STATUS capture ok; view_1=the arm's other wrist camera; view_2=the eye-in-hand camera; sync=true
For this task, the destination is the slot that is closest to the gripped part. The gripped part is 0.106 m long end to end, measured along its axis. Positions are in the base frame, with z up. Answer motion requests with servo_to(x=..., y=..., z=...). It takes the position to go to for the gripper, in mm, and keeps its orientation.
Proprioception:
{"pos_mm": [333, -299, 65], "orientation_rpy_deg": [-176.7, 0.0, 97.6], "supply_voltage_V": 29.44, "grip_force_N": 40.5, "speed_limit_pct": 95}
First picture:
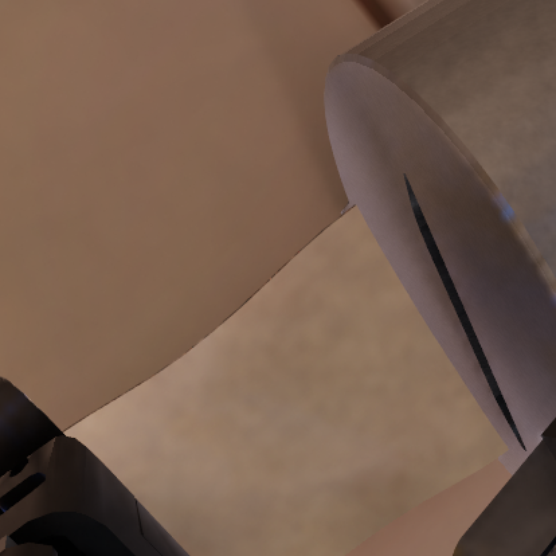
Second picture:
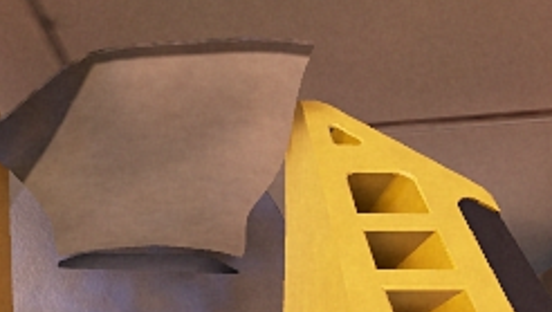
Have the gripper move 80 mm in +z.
servo_to(x=333, y=-299, z=145)
